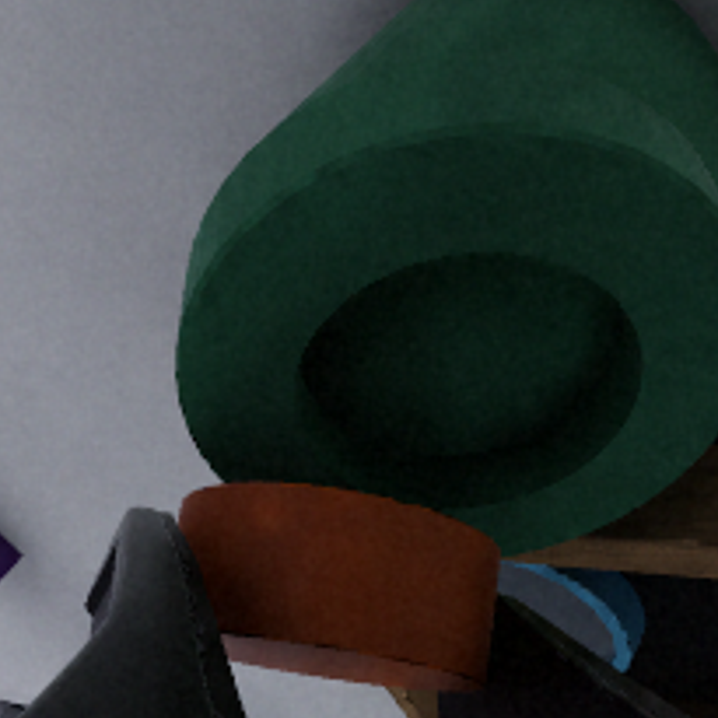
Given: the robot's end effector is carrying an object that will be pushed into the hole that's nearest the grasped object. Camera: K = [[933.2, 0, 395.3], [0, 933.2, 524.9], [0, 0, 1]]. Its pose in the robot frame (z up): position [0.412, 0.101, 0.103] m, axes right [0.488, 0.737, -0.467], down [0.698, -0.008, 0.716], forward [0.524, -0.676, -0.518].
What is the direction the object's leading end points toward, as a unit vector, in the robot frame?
[-0.47, -0.05, -0.88]

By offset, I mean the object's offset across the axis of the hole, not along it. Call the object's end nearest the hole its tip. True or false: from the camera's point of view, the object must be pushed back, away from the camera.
False

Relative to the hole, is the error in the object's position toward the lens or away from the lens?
Away from the lens

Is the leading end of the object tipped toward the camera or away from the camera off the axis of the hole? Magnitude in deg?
Toward, 23°

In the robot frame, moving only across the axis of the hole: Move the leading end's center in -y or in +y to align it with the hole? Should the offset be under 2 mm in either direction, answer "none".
+y

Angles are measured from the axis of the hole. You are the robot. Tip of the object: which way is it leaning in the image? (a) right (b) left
a

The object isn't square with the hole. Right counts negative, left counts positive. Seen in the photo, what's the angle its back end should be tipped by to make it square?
-13°

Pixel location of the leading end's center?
(342,532)

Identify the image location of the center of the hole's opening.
(467,399)

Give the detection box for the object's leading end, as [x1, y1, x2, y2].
[182, 481, 500, 571]

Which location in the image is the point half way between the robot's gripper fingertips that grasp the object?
(350,529)

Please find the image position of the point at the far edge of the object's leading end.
(367,568)

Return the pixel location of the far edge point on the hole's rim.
(468,507)

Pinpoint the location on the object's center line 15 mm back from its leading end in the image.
(320,664)

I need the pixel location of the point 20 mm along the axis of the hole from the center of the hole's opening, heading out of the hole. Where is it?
(489,545)

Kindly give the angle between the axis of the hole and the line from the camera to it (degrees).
45°

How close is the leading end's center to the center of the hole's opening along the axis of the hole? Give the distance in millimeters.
8.6 mm

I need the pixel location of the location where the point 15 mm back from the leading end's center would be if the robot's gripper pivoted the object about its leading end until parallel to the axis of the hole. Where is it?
(345,647)

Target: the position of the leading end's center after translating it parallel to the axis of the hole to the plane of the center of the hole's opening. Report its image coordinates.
(340,475)
